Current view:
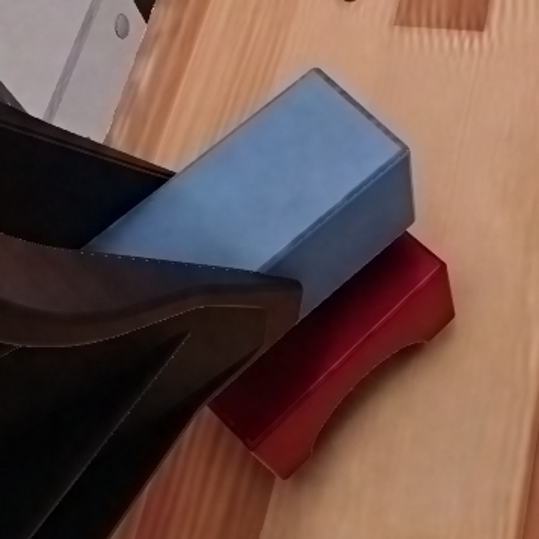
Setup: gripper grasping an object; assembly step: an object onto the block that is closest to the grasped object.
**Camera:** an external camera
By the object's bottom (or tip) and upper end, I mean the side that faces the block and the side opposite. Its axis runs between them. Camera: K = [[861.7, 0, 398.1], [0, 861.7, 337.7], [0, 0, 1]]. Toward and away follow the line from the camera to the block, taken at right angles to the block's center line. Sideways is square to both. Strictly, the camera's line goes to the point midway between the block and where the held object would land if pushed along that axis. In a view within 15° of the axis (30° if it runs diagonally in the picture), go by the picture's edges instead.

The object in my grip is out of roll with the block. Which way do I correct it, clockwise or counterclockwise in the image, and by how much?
Counterclockwise, by 2°.

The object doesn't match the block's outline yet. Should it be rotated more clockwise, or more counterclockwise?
It should be rotated more counterclockwise.

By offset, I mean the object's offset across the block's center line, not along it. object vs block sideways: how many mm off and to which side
1.9 mm, left

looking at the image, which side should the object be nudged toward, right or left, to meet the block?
right

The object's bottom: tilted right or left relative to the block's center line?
left

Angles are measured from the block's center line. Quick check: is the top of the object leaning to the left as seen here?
No.

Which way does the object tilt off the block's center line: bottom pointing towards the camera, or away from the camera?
away

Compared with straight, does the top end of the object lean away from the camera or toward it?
toward

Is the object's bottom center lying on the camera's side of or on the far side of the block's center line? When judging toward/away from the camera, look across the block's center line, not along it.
far side

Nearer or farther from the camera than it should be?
farther
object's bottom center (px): (272, 268)
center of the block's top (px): (308, 313)
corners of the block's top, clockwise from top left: (166, 363), (360, 188), (449, 263), (249, 452)
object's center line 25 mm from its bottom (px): (244, 209)
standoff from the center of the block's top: 12.8 mm
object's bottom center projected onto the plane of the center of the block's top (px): (287, 294)
